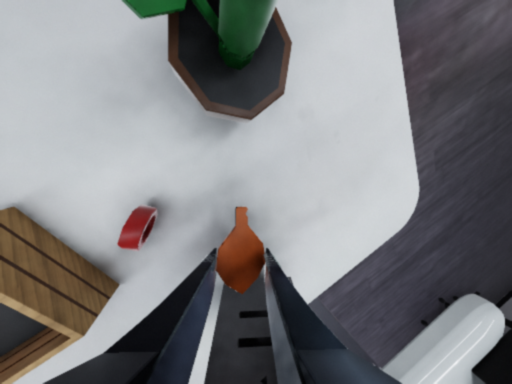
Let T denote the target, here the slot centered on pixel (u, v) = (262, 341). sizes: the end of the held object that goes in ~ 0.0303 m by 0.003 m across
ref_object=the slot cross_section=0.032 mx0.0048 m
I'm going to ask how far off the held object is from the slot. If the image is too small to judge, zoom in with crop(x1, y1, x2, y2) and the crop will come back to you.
crop(130, 170, 340, 380)
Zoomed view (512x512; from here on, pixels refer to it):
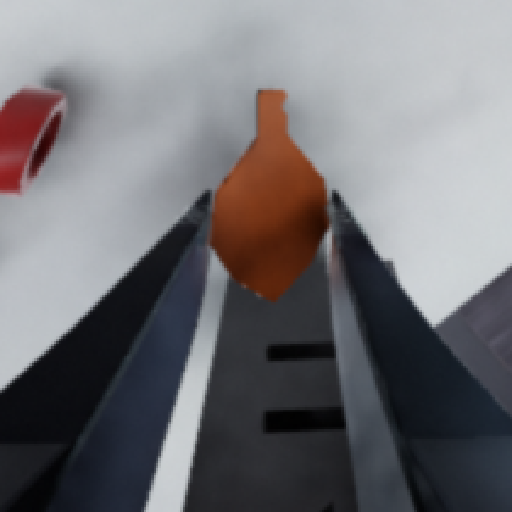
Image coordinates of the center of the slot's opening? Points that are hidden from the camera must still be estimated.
[322, 418]
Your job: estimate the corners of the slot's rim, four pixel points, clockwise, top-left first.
[262, 411], [379, 404], [384, 426], [261, 433]
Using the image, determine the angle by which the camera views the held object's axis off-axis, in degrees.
55°
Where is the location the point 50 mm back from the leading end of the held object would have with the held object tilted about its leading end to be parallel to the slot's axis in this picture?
[265, 134]
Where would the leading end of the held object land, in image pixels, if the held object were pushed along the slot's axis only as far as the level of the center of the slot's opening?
[276, 375]
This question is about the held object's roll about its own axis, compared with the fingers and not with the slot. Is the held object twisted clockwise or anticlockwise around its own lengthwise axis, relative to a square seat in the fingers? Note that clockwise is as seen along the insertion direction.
Anticlockwise
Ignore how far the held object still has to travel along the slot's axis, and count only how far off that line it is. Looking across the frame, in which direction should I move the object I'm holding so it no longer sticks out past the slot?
To the right.
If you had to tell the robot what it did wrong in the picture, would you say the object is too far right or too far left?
I'd say it's too far left.
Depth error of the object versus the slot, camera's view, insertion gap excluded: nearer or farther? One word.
farther
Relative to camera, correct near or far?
Near
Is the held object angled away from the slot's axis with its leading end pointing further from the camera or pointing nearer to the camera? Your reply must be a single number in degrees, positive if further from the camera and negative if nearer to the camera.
-14
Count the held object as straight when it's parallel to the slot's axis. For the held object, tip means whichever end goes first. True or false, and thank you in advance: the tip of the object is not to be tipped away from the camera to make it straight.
False
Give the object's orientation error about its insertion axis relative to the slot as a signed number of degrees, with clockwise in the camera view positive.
-17°
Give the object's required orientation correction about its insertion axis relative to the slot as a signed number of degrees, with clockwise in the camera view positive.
17°
